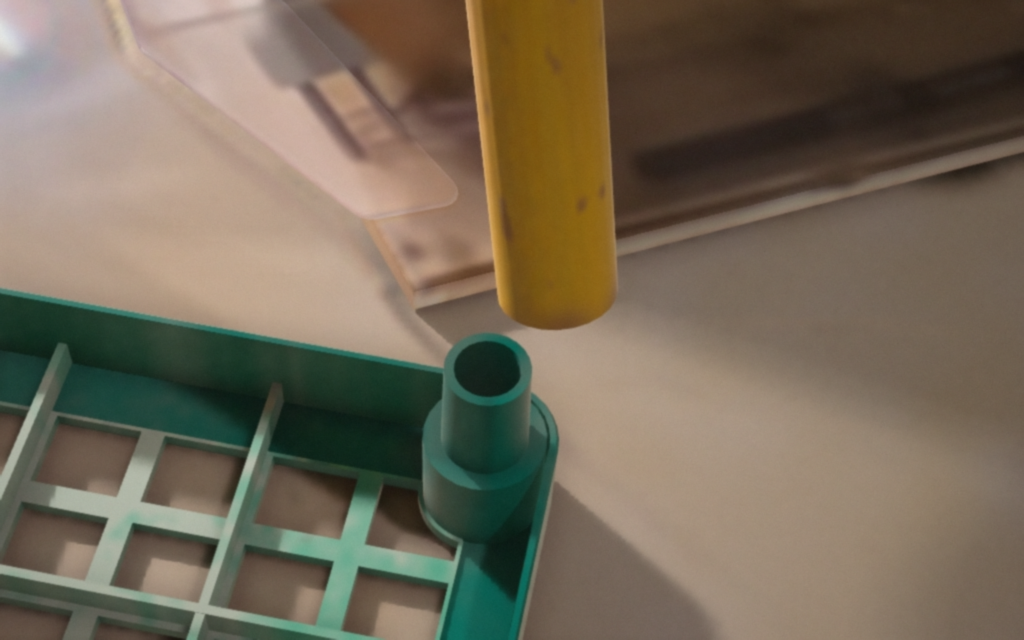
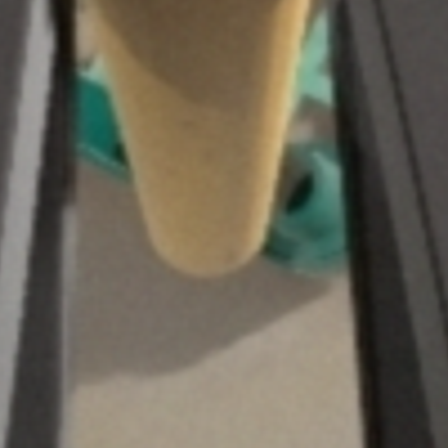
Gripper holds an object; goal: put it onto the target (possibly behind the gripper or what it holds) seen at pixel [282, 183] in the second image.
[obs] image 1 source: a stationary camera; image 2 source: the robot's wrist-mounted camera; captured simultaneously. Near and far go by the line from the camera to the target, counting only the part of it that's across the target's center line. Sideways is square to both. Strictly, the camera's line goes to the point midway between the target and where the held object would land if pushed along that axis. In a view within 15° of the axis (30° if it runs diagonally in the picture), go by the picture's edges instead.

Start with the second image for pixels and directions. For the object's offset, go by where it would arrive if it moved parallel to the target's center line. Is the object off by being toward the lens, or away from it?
Away from the lens, 1 mm.
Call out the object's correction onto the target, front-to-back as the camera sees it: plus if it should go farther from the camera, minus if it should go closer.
-1 mm
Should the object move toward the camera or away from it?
toward
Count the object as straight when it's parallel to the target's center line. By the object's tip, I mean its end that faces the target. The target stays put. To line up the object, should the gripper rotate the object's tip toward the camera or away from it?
Rotate the tip 12.9° toward the camera.
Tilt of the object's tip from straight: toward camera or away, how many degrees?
Away, 12.9°
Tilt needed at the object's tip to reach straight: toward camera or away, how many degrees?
Toward, 12.9°
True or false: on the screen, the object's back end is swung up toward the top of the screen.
True
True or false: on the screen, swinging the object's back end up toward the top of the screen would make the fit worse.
True
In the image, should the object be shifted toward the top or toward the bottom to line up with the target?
Toward the top
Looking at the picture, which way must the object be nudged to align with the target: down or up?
Up
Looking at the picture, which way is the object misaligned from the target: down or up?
Down
